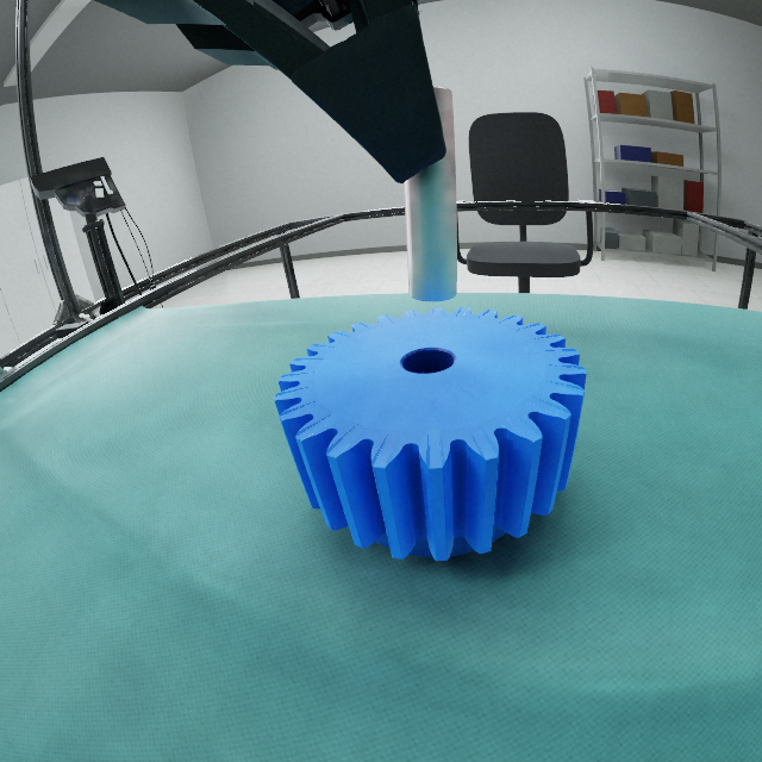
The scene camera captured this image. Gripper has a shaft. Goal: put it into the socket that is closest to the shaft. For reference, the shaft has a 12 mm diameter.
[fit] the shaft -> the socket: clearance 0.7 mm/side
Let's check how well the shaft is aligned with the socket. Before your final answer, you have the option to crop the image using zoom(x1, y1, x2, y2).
zoom(240, 130, 600, 490)
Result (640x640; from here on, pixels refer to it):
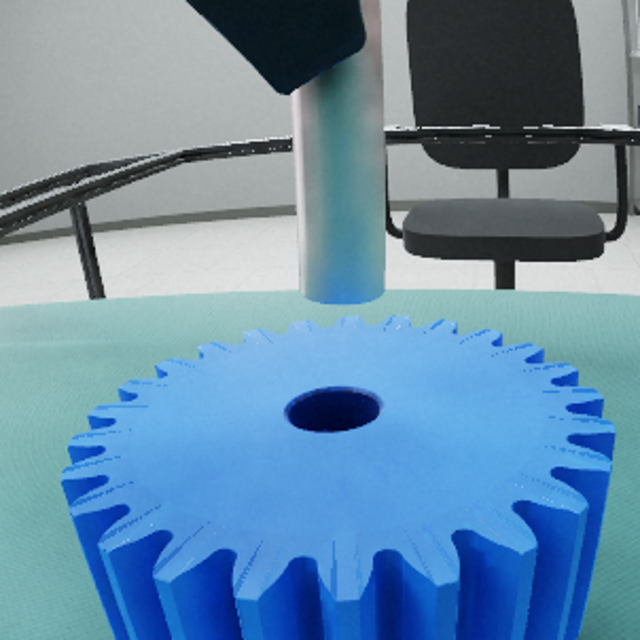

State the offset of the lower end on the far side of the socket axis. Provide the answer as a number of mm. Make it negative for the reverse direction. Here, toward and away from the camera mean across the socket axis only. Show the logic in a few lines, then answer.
Lower end at (342, 292), socket at (333, 407)
Gap along the axis ≈ 16.4 mm
Pushed straight in, it lands at (351, 396)
Its miss has a component of 9.9 px away from the camera
Scale that way ≈ 3.02 px/mm
Offset = 9.9 / 3.02 = 3.3 mm
Answer: +3.3

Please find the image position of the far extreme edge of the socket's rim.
(332, 387)

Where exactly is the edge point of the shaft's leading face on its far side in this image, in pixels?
(340, 280)

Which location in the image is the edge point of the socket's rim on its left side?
(287, 411)

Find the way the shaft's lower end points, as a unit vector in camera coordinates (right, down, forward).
[0.06, 0.86, 0.51]

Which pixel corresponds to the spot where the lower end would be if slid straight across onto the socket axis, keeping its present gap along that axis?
(322, 301)
